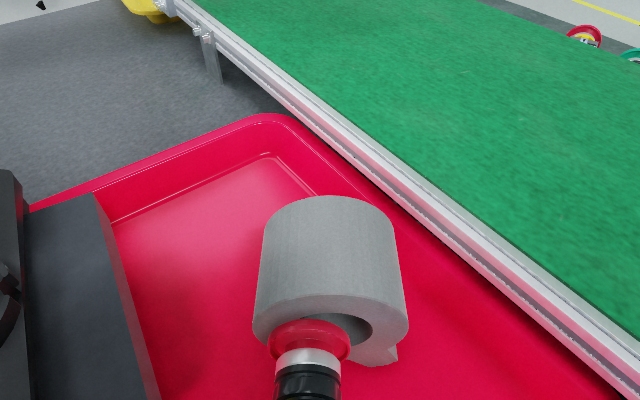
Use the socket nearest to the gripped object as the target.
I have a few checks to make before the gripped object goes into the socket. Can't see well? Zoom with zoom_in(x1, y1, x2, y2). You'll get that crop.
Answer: zoom_in(130, 160, 370, 400)
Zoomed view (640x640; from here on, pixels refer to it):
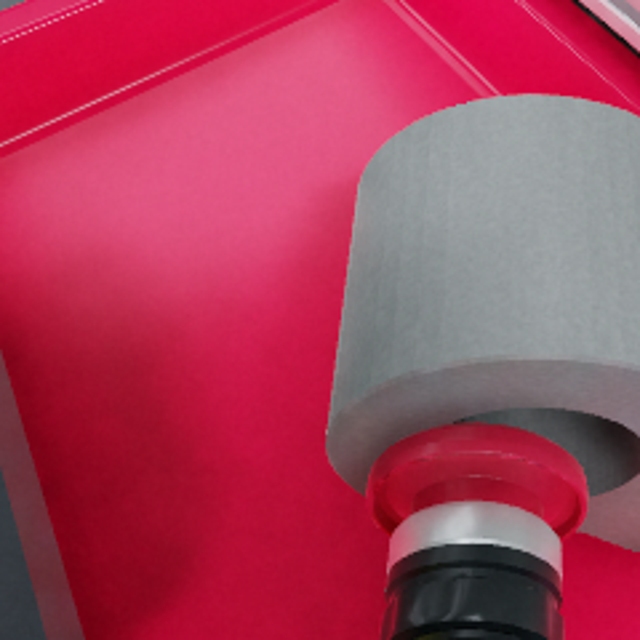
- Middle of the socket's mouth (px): x=533, y=459
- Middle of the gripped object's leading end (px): x=478, y=468
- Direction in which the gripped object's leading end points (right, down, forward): [0.01, -0.66, 0.75]
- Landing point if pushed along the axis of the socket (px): x=478, y=463

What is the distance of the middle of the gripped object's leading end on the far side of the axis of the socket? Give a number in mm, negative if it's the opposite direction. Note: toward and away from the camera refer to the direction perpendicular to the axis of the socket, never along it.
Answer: 1.8

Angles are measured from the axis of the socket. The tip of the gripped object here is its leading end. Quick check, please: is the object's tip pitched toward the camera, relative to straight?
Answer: No

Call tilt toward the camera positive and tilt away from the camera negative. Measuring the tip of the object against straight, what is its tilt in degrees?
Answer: -6°

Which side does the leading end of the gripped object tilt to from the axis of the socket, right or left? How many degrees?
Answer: 1° right

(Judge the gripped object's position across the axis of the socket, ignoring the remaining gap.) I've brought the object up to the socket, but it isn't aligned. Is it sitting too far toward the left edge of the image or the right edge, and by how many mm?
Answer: The left edge, 10.0 mm

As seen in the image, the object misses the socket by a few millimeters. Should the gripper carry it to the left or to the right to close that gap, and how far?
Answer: To the right, 10.0 mm
